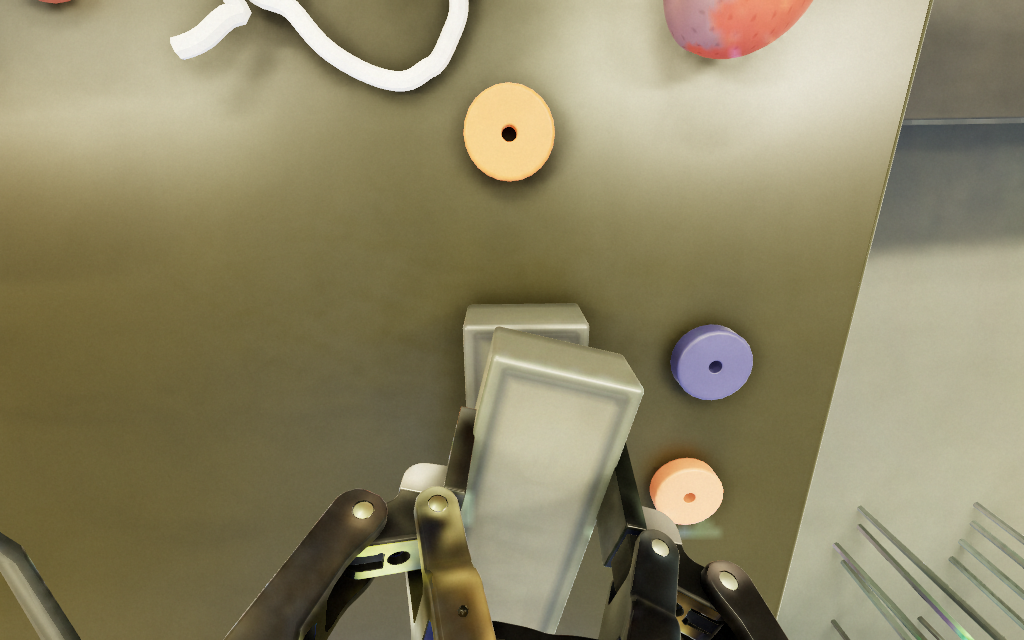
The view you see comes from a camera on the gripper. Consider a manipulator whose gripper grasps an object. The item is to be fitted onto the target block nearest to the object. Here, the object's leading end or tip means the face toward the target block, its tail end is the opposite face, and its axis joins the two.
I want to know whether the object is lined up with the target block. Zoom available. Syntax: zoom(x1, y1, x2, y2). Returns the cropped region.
zoom(310, 120, 830, 640)
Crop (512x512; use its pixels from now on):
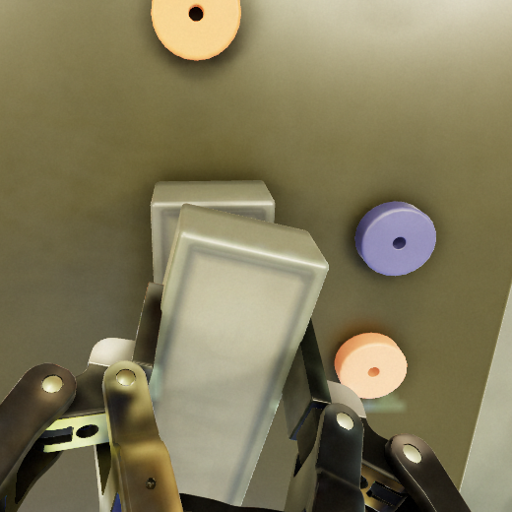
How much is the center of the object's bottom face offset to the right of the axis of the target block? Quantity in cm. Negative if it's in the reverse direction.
-0.3
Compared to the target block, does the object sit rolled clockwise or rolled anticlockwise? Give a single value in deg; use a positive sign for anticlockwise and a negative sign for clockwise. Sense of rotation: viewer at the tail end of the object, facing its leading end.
-14
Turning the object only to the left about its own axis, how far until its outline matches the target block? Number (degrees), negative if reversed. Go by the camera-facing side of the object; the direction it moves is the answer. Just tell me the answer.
14
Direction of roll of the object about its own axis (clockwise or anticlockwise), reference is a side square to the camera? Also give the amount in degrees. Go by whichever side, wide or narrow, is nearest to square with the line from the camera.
clockwise, 16 degrees
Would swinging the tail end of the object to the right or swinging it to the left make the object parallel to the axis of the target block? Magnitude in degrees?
right, 1 degree
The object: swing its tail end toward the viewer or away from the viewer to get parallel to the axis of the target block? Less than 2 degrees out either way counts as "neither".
neither
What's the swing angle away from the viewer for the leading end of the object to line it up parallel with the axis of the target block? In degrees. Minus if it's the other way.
-1
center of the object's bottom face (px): (206, 350)
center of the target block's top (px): (212, 334)
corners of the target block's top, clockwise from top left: (149, 202), (276, 200), (263, 442), (160, 444)
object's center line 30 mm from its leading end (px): (208, 402)
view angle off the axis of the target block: 36 degrees
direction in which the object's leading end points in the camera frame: [0.00, -0.31, 0.95]
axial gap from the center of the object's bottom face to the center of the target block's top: 0.9 cm
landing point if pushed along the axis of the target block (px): (206, 336)
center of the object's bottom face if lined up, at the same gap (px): (213, 348)
